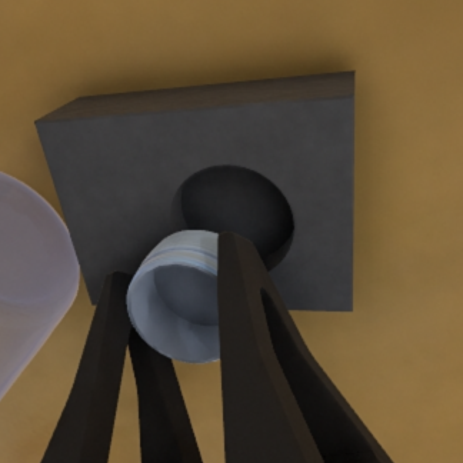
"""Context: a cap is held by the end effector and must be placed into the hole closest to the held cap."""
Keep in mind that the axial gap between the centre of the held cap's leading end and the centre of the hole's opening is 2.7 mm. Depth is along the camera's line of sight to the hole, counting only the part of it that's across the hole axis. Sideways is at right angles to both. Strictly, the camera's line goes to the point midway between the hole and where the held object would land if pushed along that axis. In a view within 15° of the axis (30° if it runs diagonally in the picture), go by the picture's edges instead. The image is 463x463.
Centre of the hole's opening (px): (230, 225)
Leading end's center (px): (203, 280)
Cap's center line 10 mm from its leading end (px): (193, 297)
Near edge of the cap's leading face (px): (224, 234)
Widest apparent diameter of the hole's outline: 127 px
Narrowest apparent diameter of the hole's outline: 111 px
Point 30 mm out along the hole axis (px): (203, 286)
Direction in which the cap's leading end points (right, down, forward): [0.26, -0.48, 0.84]
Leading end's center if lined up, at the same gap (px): (228, 230)
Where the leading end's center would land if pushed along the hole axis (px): (206, 275)

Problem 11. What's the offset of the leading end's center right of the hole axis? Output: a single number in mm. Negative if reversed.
-1

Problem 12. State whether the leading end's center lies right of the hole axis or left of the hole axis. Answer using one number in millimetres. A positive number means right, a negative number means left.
-1

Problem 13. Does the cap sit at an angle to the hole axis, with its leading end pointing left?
No

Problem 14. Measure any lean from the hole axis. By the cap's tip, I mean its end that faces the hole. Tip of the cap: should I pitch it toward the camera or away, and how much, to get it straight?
Toward, 2°

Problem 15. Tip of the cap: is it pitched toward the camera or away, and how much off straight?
Away, 2°

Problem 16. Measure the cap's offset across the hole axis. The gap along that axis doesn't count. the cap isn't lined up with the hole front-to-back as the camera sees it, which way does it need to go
forward, toward the camera

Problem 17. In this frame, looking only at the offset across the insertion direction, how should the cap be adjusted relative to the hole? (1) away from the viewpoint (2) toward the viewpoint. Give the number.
2
